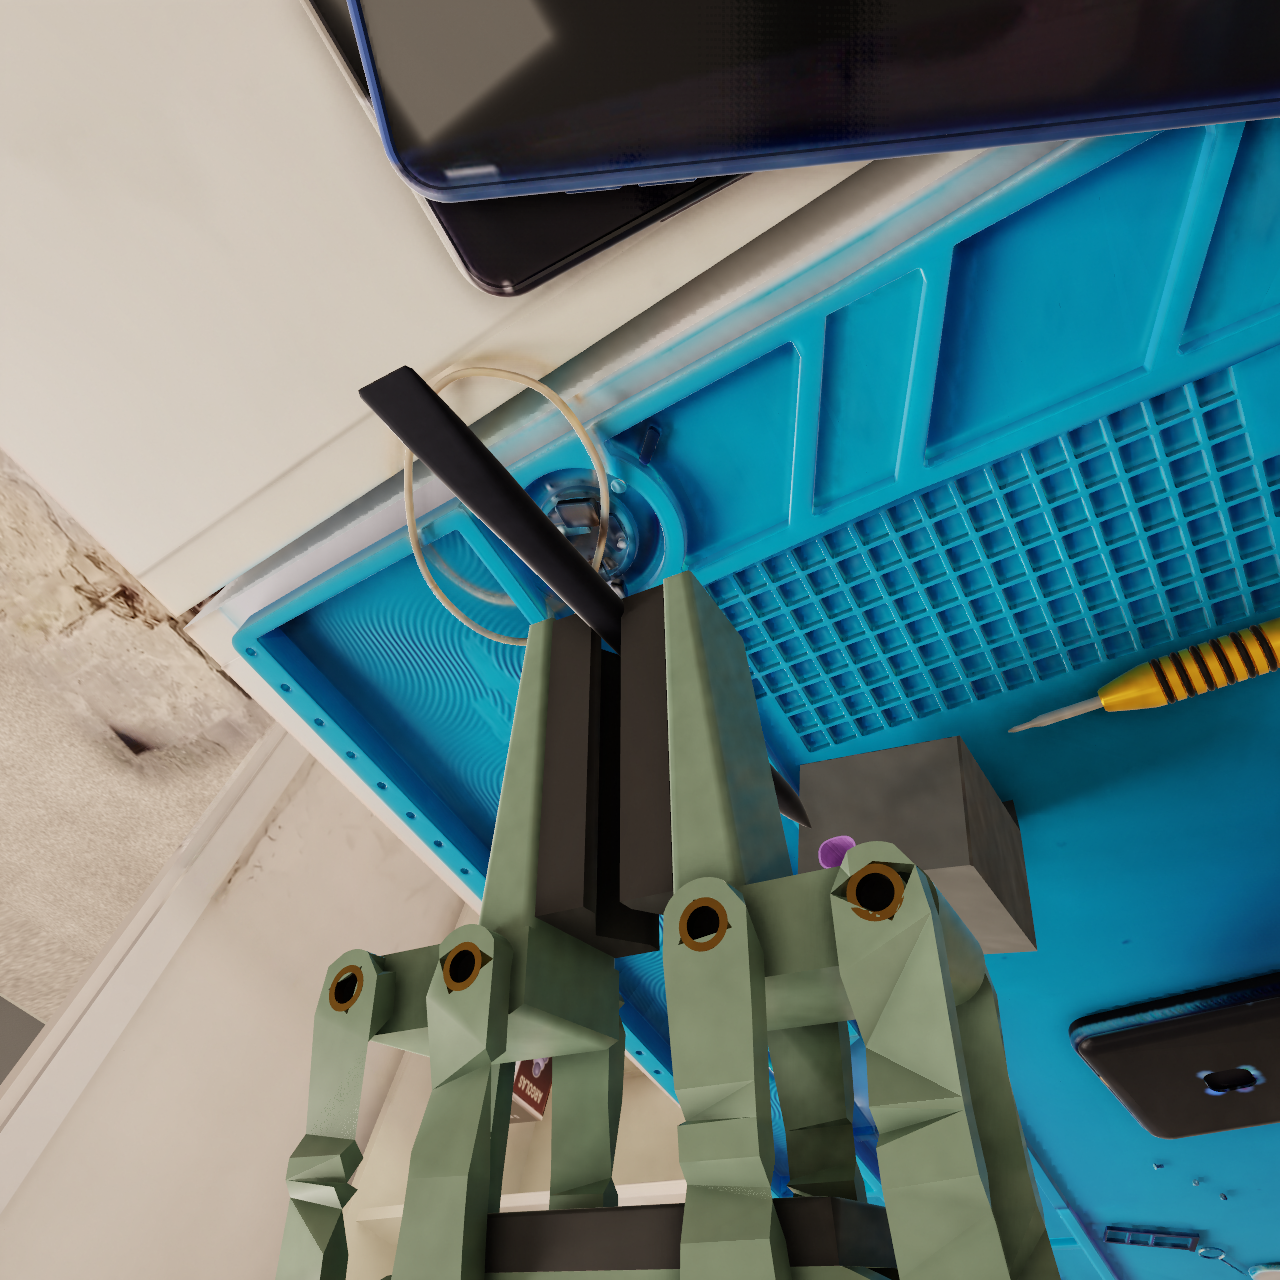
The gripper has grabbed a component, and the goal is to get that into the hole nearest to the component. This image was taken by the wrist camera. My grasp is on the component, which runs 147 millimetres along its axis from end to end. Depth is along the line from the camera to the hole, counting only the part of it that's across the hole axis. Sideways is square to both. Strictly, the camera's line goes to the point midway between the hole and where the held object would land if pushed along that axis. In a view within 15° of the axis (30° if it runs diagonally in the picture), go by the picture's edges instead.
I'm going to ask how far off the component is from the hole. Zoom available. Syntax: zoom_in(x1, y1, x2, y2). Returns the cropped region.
zoom_in(750, 760, 880, 890)
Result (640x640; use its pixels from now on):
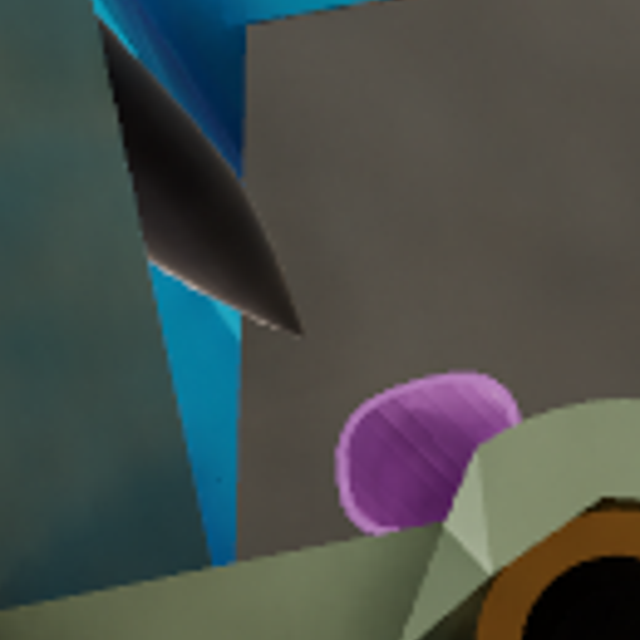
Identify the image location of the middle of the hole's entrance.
(429, 455)
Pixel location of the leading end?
(299, 332)
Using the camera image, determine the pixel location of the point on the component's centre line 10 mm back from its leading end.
(225, 255)
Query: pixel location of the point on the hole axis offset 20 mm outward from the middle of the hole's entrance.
(257, 279)
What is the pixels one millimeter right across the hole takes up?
20.4
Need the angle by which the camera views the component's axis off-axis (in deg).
28
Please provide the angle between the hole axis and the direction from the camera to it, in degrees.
33
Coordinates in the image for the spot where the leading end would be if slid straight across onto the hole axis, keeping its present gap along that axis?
(339, 363)
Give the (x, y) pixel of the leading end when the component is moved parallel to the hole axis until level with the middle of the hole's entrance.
(389, 424)
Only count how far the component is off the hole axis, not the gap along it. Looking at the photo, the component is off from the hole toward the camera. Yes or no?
No
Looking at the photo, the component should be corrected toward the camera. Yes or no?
Yes
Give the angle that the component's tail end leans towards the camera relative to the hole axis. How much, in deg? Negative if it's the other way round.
+6
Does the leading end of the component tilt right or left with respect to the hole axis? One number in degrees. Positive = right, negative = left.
0
